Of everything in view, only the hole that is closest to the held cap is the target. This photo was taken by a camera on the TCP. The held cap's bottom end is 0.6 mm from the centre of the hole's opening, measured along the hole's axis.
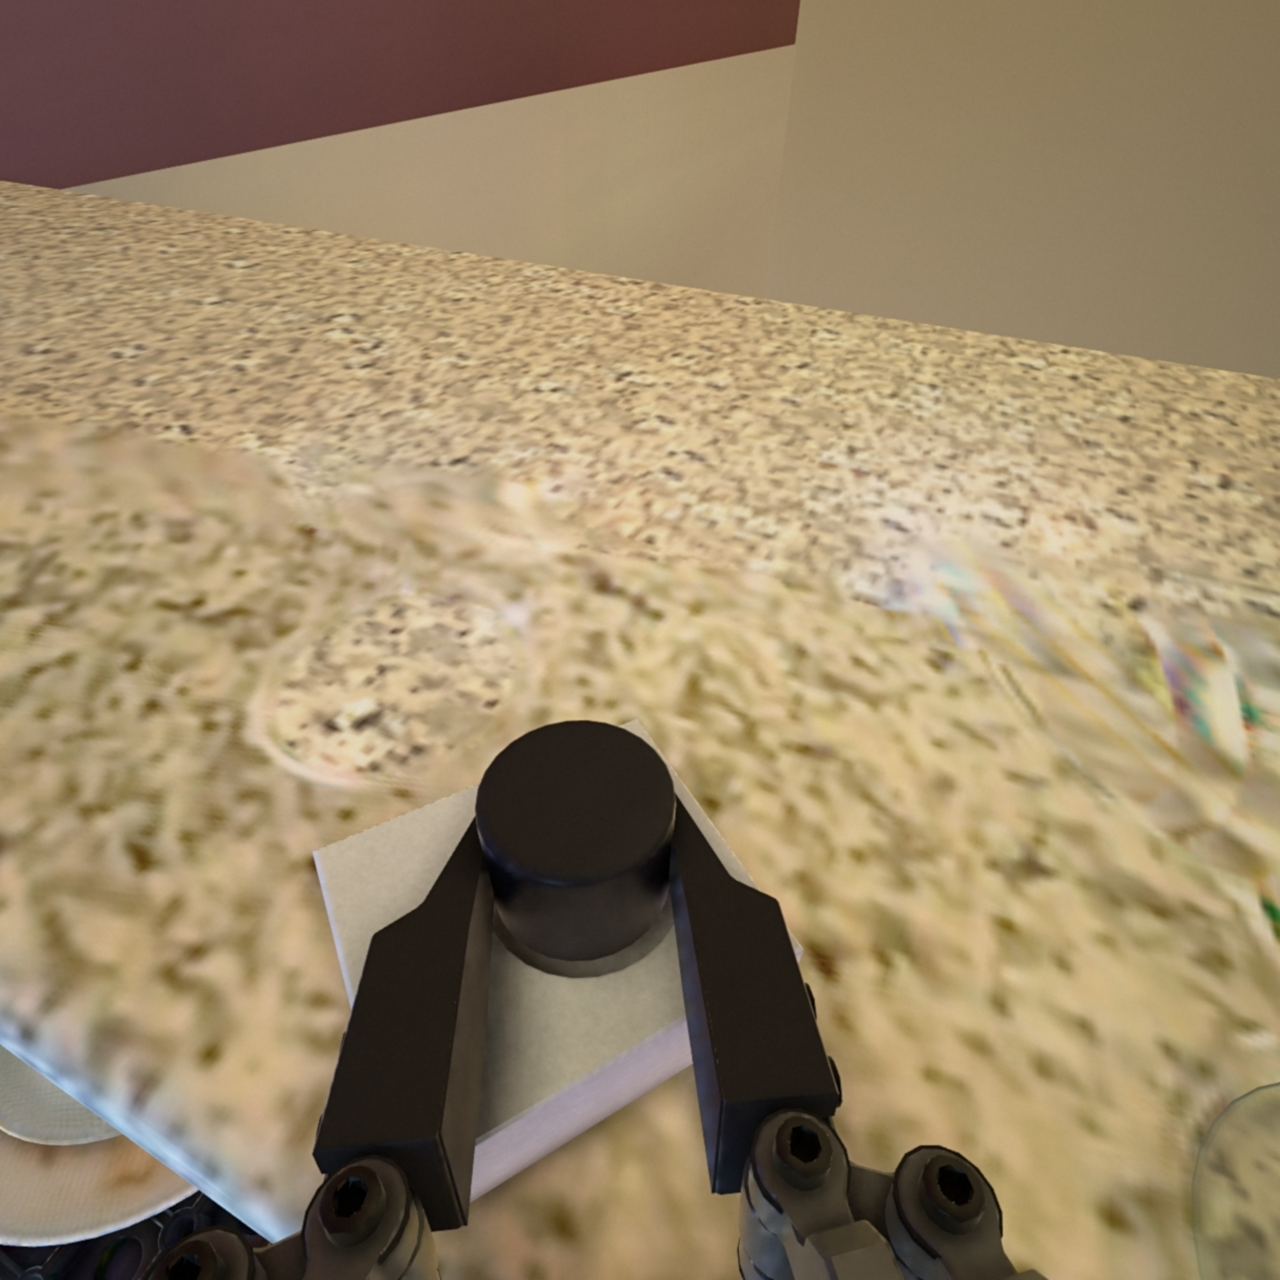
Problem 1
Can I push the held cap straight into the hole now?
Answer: Yes. It's lined up and straight, so slide it straight in.
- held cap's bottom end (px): (581, 873)
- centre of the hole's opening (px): (584, 875)
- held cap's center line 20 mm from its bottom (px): (576, 806)
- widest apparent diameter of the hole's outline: 204 px
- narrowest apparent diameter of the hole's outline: 184 px
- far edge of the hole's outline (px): (578, 792)
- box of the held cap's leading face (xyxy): [493, 801, 669, 961]
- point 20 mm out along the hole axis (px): (579, 809)
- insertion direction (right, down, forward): [-0.01, 0.74, 0.68]
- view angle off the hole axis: 30°
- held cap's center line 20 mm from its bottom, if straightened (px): (576, 808)
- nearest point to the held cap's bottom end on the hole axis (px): (584, 873)
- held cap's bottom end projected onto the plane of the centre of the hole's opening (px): (582, 875)
